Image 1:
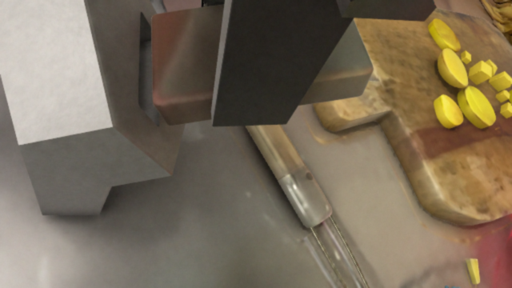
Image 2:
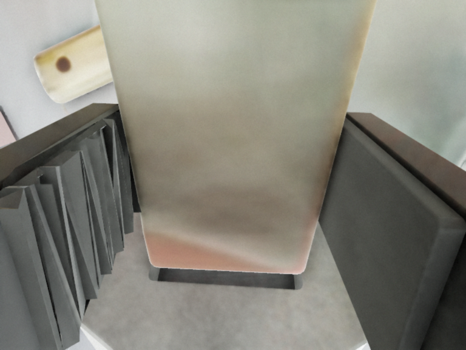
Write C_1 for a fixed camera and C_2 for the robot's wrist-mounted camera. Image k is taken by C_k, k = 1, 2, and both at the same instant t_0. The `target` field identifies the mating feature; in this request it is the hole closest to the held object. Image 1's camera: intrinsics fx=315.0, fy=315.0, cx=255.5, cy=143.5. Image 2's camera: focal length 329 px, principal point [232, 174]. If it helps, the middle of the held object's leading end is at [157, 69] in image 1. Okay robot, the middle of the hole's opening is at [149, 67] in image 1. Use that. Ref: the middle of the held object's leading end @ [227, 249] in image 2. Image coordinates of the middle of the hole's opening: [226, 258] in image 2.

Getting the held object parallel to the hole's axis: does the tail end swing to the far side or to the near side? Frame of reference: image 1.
near side
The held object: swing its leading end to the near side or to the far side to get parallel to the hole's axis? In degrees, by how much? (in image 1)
3° to the far side
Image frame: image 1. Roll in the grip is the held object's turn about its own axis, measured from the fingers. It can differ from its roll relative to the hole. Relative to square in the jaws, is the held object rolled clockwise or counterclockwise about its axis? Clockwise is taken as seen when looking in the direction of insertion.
clockwise
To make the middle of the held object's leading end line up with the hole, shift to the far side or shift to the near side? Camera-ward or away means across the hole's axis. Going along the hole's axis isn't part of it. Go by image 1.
near side
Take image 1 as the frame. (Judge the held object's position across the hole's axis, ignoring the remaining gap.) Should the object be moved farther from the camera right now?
No
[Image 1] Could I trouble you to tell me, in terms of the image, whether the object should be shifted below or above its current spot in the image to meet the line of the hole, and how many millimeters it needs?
Above, 1 mm
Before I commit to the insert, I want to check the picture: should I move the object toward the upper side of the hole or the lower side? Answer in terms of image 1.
Move it toward the upper side in the picture.
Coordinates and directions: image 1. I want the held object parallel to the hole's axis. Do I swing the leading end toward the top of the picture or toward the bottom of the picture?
down
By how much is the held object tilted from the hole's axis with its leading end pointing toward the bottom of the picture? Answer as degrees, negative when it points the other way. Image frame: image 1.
-3
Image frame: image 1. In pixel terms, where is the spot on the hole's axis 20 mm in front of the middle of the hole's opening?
[196, 58]
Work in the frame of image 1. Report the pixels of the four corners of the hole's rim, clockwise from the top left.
[140, 9], [158, 40], [159, 128], [138, 105]
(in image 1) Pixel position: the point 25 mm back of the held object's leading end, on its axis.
[216, 60]
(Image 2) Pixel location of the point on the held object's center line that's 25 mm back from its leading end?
[228, 192]
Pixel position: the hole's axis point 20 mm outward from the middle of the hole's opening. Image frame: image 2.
[226, 219]
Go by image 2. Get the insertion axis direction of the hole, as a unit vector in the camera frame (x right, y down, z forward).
[-0.02, 0.73, 0.69]
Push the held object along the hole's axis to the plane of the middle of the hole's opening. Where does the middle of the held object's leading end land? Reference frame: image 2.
[227, 254]
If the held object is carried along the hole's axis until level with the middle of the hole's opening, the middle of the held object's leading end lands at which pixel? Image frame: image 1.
[151, 70]
